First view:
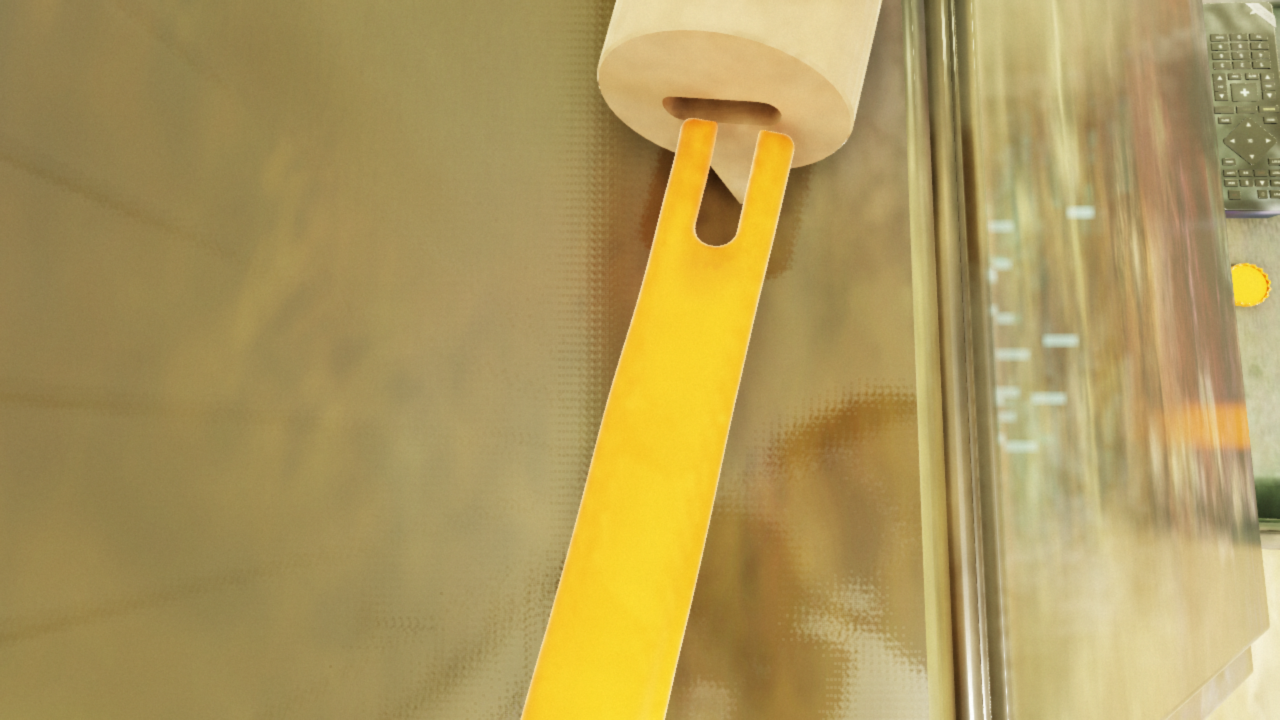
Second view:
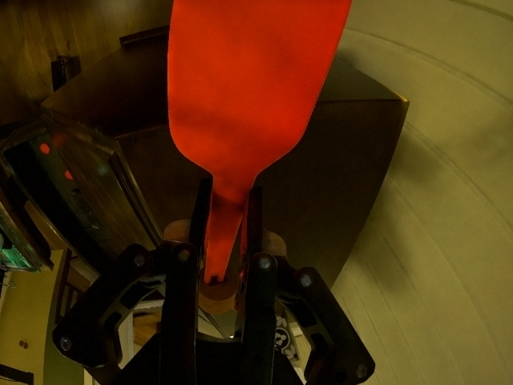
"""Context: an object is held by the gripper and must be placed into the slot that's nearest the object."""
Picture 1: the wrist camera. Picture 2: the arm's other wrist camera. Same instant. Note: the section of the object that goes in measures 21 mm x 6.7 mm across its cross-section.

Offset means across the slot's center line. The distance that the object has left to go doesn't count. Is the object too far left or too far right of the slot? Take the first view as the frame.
right

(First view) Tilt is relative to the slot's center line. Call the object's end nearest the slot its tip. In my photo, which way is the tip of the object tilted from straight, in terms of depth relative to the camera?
Away from the camera

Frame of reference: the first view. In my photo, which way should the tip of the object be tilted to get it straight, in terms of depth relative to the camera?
Toward the camera

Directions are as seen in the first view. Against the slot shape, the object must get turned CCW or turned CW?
CCW

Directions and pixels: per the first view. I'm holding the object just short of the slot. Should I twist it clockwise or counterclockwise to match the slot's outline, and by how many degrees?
Counterclockwise, 14 degrees.
